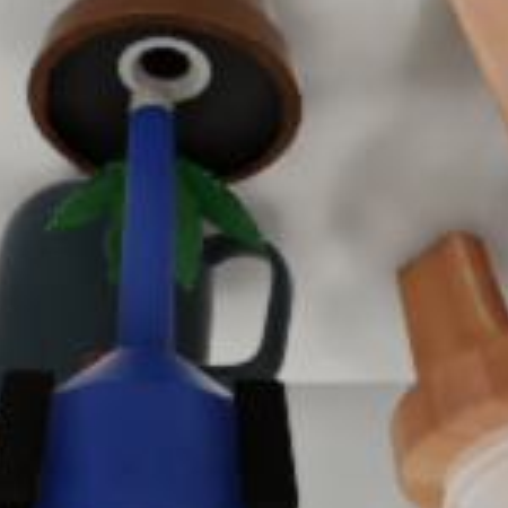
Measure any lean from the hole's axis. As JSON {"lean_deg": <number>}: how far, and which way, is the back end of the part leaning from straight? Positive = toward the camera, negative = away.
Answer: {"lean_deg": -5}

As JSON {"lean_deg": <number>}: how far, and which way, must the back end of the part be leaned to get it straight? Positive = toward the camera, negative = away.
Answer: {"lean_deg": 5}

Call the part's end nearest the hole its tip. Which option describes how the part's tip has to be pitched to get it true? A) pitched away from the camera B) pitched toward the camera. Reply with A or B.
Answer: A

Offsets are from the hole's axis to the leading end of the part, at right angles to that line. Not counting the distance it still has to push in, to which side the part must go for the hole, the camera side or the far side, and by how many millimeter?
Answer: To the camera side, 5 mm.

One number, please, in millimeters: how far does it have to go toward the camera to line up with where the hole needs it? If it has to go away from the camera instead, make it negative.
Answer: +5 mm

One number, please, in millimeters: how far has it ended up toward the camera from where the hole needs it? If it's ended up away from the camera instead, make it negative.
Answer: -5 mm

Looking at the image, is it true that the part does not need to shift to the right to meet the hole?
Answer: No

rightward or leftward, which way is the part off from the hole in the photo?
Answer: leftward

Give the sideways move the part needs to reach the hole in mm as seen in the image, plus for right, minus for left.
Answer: +2 mm

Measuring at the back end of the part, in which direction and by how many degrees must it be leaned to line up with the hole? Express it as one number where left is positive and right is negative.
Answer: +4°

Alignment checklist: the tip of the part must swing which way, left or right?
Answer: right

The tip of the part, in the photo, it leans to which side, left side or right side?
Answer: left
